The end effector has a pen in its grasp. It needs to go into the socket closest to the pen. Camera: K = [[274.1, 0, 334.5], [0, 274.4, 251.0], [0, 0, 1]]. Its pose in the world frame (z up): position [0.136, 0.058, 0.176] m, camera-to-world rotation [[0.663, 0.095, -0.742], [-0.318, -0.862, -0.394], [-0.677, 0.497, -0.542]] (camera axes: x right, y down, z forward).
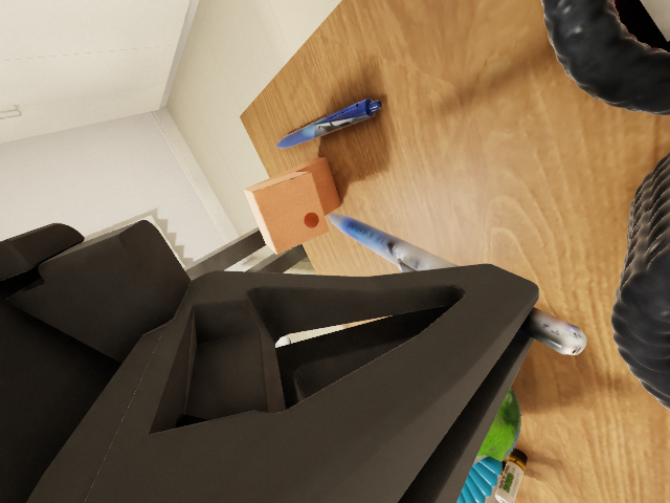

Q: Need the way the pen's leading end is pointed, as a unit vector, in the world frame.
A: [-0.92, 0.01, -0.40]
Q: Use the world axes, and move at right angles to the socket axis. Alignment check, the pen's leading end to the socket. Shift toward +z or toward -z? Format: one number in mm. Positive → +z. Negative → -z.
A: +3.6
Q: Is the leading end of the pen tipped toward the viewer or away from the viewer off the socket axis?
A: Away
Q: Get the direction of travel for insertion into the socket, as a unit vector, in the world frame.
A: [-0.95, 0.00, -0.30]
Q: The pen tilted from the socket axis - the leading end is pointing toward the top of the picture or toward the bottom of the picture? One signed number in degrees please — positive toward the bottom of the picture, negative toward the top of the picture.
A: -4
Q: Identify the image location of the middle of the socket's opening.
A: (311, 220)
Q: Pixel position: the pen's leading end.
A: (328, 215)
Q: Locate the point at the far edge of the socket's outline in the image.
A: (318, 222)
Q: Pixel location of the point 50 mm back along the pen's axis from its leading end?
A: (361, 232)
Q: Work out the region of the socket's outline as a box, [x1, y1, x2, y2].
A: [303, 212, 319, 228]
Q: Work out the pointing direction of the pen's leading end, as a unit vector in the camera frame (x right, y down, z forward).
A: [-0.34, -0.29, 0.89]
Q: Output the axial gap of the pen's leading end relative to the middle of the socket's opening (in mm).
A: 29.0 mm
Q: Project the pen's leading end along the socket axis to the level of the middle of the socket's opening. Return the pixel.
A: (312, 210)
